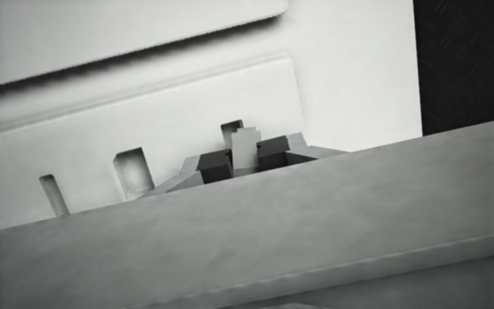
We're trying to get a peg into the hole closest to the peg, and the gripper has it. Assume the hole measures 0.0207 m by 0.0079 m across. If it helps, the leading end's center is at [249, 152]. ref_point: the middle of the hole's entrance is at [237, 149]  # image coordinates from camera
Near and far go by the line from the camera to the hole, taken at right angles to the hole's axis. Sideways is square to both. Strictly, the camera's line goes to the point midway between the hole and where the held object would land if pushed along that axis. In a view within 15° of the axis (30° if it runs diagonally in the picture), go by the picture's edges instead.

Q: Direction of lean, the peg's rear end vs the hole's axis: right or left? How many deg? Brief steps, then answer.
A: Leading end at [249, 152]
10 mm back along its center line: [249, 162]
If it were straight, that would be at [254, 162]
The difference has a component of 5.2 px left
At about 3.04 px/mm, that's 5.2 / 3.04 = 1.7 mm
Its rear end leans asin(1.7 / 10) = 10° that way, so its leading end points right
Answer: left, 10°
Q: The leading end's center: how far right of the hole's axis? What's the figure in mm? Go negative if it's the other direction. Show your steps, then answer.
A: Leading end at [249, 152], hole at [237, 149]
Gap along the axis ≈ 3.3 mm
Pushed straight in, it lands at [247, 149]
Its miss has a component of 8.4 px right
Scale that way ≈ 2.8 px/mm
Offset = 8.4 / 2.8 = 3.0 mm
Answer: 3.0
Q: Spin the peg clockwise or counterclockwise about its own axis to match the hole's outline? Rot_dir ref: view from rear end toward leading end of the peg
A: counterclockwise
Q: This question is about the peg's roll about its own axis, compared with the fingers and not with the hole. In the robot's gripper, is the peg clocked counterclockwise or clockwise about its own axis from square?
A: clockwise
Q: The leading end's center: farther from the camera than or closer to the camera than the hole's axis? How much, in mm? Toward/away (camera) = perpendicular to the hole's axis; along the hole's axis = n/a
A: farther, 1.8 mm
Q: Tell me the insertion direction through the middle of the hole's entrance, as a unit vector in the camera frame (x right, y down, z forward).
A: [-0.19, -0.34, 0.92]
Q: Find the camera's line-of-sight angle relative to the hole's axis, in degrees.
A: 21°
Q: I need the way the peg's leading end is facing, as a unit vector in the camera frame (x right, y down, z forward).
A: [0.00, -0.35, 0.94]
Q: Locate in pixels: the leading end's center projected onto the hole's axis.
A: [239, 152]
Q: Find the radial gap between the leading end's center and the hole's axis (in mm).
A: 3.5 mm
